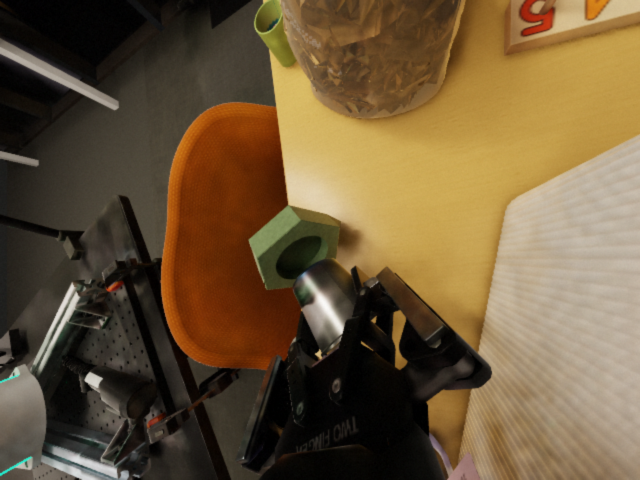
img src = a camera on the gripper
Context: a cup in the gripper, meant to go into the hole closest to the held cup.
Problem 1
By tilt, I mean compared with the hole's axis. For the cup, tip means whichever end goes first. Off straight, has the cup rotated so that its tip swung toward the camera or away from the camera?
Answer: Toward the camera

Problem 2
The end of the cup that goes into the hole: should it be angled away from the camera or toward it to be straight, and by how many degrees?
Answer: Away from the camera, 10°

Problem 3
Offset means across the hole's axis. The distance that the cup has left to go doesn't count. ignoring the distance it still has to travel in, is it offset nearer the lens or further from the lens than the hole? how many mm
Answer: further from the lens, 18.7 mm

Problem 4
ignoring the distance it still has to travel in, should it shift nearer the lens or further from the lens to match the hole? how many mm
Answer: nearer the lens, 18.7 mm
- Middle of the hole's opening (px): [303, 258]
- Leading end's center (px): [314, 274]
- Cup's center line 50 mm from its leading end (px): [344, 317]
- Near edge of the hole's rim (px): [292, 242]
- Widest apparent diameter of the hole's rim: 58 px
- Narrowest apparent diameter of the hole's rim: 35 px
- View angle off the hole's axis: 53°
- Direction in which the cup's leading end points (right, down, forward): [-0.55, -0.68, 0.48]
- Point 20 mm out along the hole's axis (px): [313, 273]
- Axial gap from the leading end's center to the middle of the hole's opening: 10.7 mm
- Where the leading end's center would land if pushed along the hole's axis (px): [309, 267]
